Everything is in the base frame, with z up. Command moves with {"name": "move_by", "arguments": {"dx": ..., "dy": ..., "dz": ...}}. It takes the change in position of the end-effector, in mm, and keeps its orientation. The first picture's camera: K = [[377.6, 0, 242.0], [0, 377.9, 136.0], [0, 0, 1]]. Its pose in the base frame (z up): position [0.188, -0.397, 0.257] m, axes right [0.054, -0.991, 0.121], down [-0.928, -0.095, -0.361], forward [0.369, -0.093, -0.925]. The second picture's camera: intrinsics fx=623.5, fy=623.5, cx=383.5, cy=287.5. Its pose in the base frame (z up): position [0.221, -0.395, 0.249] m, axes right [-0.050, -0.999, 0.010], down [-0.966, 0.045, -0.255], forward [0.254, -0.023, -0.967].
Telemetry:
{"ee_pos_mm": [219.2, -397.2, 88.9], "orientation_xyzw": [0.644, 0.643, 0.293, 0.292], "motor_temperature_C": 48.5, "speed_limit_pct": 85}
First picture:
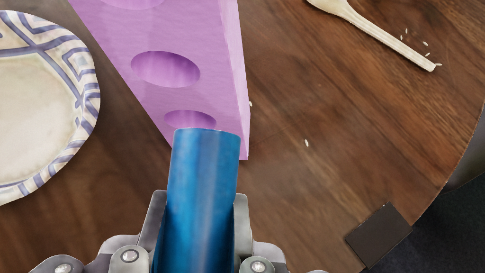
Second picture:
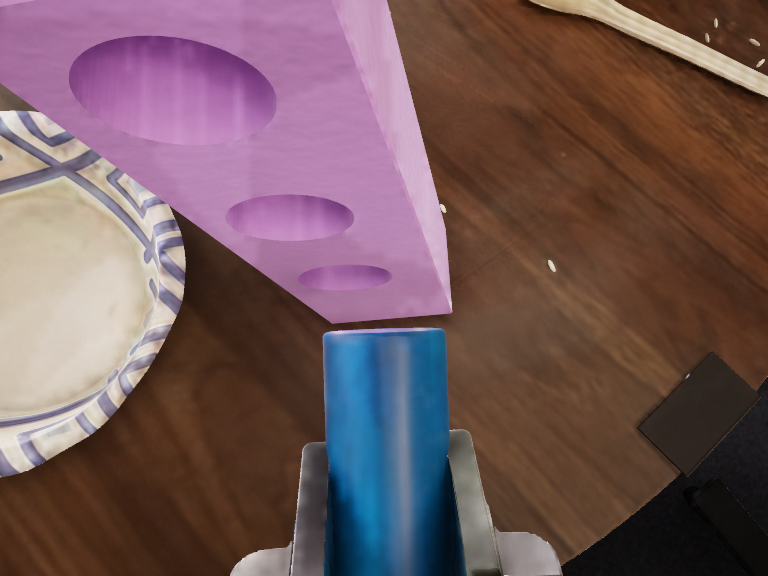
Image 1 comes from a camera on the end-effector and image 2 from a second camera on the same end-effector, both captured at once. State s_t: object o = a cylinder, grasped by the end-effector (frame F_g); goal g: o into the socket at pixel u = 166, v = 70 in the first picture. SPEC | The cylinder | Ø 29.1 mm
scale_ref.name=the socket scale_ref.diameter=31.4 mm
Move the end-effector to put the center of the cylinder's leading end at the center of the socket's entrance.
{"name": "move_by", "arguments": {"dx": 28.5, "dy": 21.6, "dz": 0.7}}
